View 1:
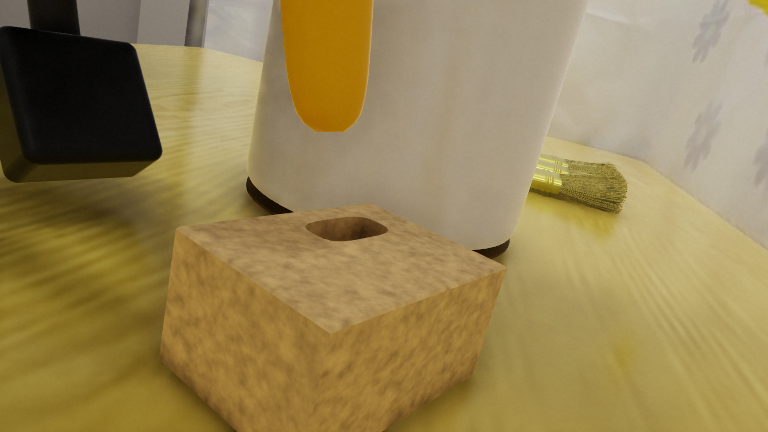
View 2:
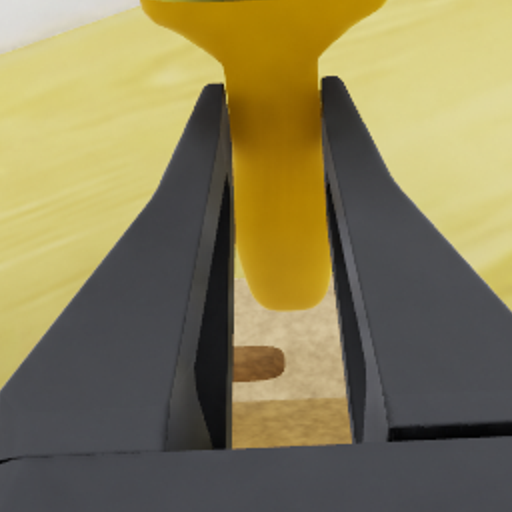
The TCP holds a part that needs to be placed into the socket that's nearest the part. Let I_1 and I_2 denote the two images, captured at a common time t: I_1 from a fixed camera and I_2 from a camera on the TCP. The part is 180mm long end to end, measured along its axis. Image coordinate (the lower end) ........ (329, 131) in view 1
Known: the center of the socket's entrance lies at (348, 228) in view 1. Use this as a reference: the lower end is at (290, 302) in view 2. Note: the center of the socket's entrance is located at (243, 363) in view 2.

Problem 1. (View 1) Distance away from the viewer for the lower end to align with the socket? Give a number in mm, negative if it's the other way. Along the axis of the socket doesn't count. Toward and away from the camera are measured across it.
11
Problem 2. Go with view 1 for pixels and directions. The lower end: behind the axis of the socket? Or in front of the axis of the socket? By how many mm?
11 mm in front
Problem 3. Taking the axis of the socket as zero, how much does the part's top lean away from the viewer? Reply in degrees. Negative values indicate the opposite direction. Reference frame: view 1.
10
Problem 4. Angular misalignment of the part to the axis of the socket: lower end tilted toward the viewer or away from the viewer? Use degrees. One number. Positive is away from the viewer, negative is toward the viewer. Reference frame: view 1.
-10
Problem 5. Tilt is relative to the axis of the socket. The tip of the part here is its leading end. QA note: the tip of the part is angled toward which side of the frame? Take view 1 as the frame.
Right
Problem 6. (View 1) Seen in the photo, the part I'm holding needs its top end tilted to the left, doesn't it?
No
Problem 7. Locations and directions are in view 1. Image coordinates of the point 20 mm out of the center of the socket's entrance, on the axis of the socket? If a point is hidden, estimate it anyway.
(367, 145)
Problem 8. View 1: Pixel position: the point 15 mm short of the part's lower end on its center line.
(328, 55)
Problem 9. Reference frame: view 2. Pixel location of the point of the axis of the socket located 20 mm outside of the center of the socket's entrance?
(236, 316)
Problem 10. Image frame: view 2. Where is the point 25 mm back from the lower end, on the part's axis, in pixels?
(287, 258)
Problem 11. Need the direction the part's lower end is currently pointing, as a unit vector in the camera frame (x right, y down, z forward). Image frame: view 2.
[0.06, 0.42, 0.90]
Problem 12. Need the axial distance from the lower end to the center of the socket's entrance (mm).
23
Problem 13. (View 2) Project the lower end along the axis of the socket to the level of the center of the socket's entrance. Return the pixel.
(295, 358)
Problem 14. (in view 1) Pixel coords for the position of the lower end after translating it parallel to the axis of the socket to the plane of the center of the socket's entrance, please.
(308, 237)
